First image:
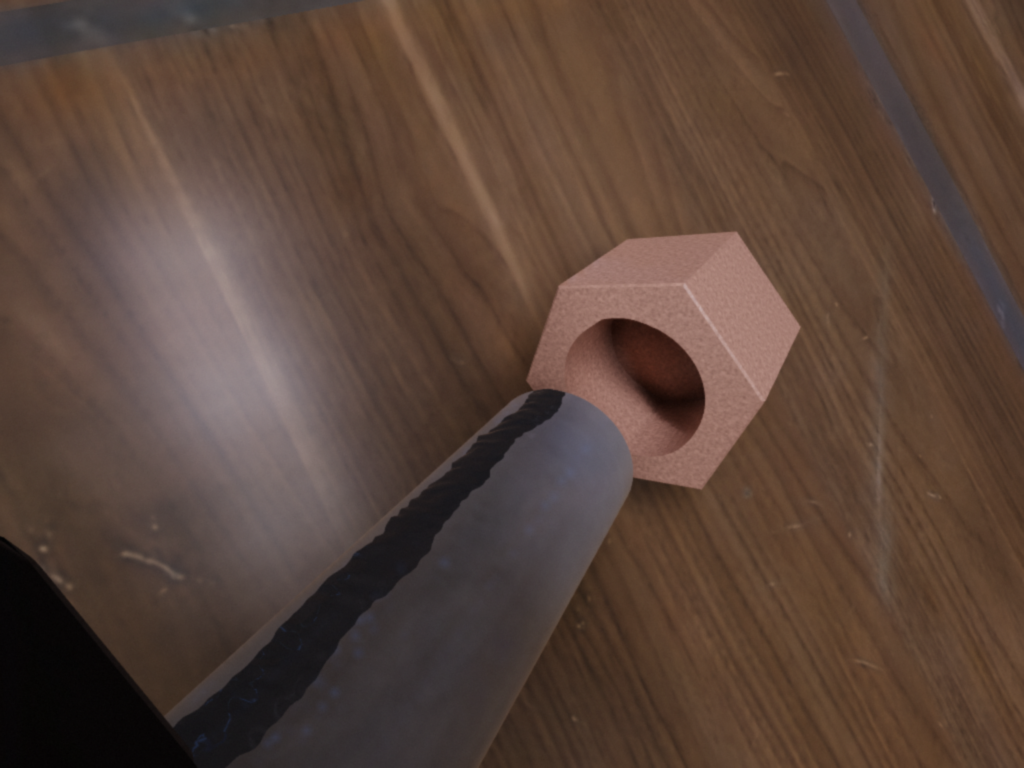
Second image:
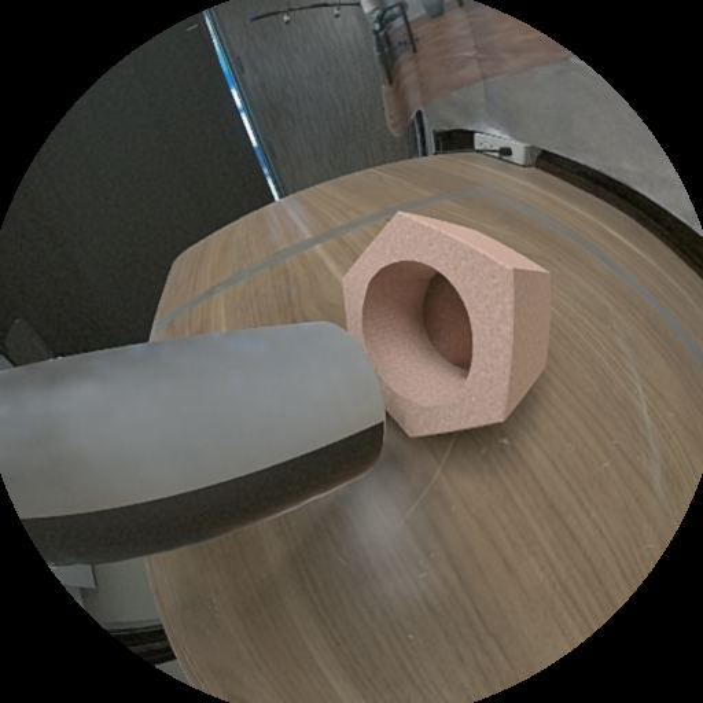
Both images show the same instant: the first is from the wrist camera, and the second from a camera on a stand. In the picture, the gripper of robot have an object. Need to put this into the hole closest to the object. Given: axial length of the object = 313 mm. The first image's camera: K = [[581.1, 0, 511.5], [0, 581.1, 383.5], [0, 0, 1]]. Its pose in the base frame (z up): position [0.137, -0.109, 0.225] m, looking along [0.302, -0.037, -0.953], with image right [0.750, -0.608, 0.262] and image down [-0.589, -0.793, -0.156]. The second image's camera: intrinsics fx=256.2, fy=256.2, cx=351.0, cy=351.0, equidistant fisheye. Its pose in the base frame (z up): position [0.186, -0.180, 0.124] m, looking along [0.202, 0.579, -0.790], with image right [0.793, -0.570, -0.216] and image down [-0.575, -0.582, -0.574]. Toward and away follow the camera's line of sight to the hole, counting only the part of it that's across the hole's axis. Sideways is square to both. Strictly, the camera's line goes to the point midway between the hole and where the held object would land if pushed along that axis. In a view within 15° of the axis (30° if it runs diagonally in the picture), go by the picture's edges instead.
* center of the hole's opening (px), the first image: x=630, y=390
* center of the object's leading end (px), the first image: x=561, y=457
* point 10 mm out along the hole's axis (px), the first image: x=617, y=404
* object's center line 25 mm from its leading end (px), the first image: x=525, y=504
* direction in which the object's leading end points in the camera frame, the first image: [0.46, -0.39, 0.80]
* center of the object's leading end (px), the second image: x=332, y=400
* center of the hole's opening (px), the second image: x=407, y=334
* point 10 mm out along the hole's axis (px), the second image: x=385, y=341
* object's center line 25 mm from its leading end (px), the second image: x=251, y=423
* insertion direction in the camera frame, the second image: [0.80, -0.23, 0.55]
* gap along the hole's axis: 28 mm
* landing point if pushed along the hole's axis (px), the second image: x=398, y=373
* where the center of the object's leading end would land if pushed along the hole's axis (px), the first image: x=600, y=413
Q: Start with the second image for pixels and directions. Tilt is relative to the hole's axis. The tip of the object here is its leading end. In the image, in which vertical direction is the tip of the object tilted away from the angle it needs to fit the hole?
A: Down
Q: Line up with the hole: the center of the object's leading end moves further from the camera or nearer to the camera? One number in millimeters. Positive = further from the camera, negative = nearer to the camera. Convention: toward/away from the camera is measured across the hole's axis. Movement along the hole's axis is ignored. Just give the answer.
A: -11
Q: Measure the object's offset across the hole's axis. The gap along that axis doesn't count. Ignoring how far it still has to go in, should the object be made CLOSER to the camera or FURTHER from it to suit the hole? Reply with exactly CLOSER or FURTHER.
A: CLOSER
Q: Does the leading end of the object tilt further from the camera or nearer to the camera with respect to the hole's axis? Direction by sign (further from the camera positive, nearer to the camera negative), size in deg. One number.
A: 5
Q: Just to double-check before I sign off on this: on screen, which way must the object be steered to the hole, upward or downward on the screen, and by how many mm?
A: Upward, 11 mm
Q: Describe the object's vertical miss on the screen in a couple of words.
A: Too far down
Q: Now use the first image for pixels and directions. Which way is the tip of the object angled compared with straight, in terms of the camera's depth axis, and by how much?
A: Away from the camera, 6°
